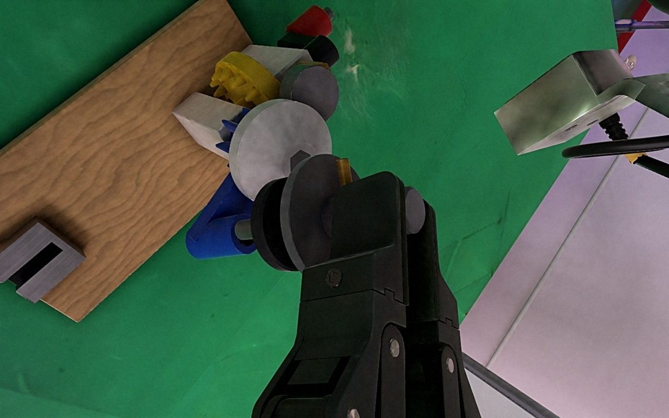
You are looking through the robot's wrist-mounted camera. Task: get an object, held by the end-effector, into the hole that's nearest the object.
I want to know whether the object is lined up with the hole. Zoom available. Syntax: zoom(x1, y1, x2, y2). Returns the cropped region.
zoom(180, 180, 290, 290)
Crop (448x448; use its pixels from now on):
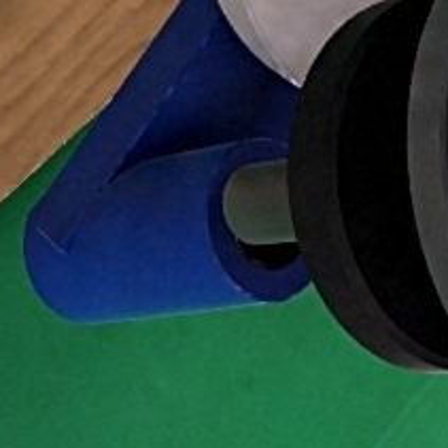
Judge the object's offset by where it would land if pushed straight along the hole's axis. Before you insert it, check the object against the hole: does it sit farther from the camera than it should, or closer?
Closer
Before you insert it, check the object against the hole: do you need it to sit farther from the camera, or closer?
Farther
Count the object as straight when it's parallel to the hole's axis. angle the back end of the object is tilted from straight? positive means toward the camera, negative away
+2°
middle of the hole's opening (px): (269, 219)
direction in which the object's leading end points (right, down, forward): [-0.77, 0.11, 0.62]
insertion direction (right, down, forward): [-0.79, 0.12, 0.60]
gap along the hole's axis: 3.1 mm
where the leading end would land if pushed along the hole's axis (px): (229, 207)
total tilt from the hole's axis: 2 deg
